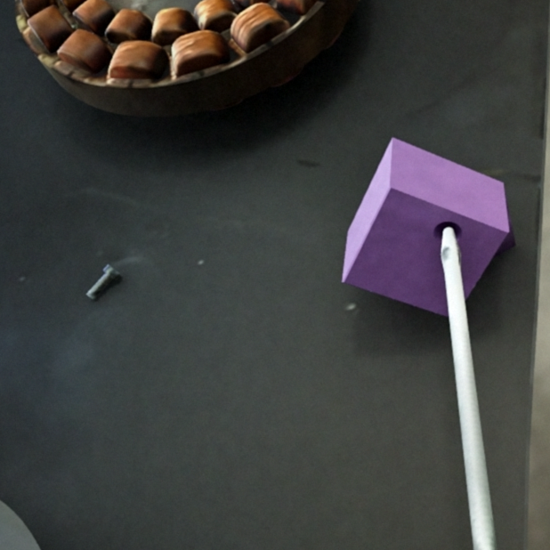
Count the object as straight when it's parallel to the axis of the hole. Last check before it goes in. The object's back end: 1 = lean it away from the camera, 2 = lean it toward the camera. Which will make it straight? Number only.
1
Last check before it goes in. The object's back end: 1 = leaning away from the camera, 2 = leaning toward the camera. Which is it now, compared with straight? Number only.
2
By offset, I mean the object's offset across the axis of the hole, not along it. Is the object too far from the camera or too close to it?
Too close to the camera, by 3.5 mm.
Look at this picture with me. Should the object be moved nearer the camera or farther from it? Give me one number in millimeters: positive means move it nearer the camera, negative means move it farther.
-3.5 mm
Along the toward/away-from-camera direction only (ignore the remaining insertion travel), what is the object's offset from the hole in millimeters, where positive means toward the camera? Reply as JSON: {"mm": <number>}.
{"mm": 3.5}
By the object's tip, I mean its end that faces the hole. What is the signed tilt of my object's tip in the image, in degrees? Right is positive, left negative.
-3°
